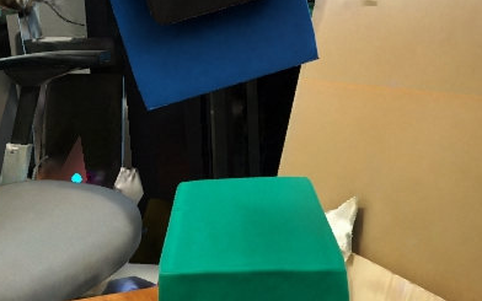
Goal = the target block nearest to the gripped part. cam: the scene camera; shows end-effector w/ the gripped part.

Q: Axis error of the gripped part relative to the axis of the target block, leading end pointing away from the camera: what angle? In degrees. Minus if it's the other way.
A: 5

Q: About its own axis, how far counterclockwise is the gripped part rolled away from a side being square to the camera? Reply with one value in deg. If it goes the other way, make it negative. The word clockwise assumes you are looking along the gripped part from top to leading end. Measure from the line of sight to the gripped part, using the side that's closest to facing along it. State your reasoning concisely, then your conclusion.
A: Across its leading end, its midline runs from (152, 93) to (310, 45)
Square to the camera, that would run from (151, 93) to (309, 44)
So it's rolled about 1° clockwise
=> -1

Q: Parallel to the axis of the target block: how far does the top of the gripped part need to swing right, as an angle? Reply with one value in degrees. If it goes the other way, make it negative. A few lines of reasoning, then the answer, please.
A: Leading end at (229, 69)
10 mm back along its center line: (213, 15)
If it were straight, that would be at (226, 12)
The difference has a component of 13.6 px left
At about 5.8 px/mm, that's 13.6 / 5.8 = 2.3 mm
Its top leans asin(2.3 / 10) = 13° that way, so its leading end points right
=> 13

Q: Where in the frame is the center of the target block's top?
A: (246, 213)

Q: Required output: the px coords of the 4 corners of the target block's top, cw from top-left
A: (177, 179), (309, 174), (353, 267), (154, 270)

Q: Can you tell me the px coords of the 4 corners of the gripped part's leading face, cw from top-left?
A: (157, 78), (300, 34), (321, 58), (145, 111)

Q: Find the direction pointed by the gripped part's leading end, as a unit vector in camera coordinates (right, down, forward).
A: [0.32, 0.91, 0.25]

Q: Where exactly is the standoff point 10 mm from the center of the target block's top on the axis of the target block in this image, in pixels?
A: (244, 161)

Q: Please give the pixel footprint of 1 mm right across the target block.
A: 5.5

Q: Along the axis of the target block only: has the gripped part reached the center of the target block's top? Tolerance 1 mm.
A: no

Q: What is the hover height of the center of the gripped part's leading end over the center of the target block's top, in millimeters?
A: 26.9 mm

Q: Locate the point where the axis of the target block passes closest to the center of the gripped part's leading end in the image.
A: (241, 68)

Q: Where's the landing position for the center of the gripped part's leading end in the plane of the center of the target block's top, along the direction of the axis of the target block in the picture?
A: (234, 214)
